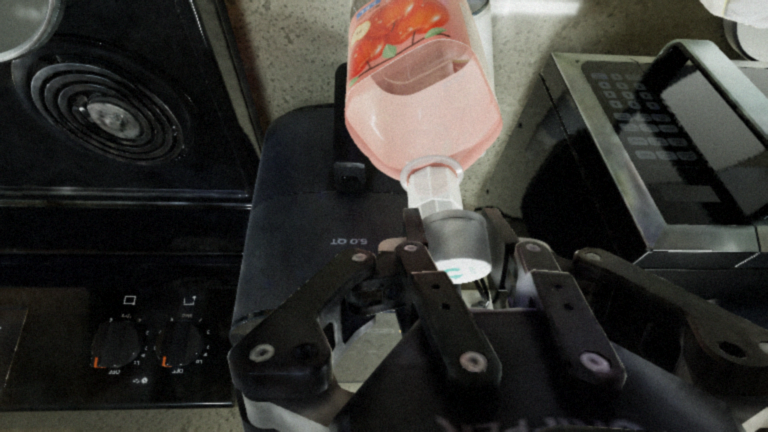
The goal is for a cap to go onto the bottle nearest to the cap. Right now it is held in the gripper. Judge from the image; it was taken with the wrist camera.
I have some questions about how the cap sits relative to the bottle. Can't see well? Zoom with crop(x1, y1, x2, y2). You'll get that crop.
crop(390, 160, 520, 290)
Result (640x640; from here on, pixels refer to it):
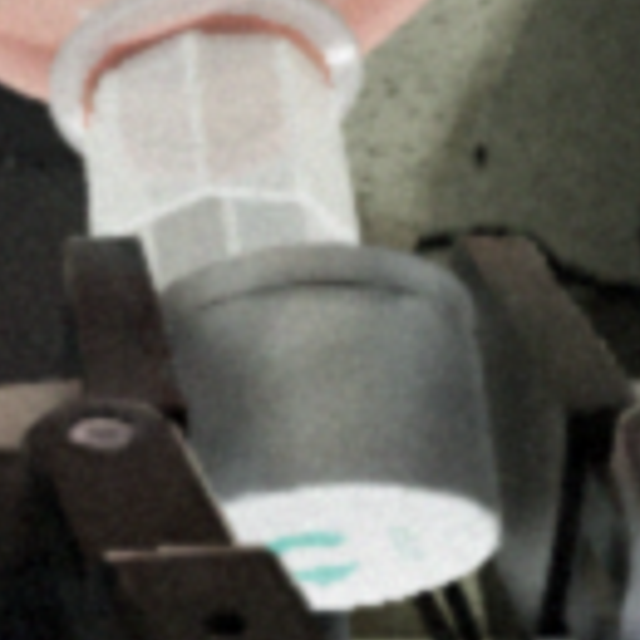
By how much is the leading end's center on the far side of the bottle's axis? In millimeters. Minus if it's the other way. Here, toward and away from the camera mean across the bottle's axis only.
-2.4
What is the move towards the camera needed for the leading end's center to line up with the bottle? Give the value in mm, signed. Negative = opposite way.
-2.4
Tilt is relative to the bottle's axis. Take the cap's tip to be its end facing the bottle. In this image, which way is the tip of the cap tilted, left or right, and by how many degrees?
Right, 1.8 degrees
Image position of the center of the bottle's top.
(225, 263)
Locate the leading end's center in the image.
(302, 324)
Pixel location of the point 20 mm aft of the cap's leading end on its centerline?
(324, 522)
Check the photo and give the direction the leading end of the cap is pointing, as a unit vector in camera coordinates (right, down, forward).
[-0.01, -0.86, 0.50]
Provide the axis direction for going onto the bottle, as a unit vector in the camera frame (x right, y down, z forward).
[-0.02, -0.83, 0.56]
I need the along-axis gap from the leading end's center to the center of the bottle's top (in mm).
9.6 mm
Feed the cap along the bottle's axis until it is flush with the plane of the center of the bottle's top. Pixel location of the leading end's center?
(289, 241)
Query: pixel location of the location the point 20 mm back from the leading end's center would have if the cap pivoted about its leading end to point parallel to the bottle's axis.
(331, 516)
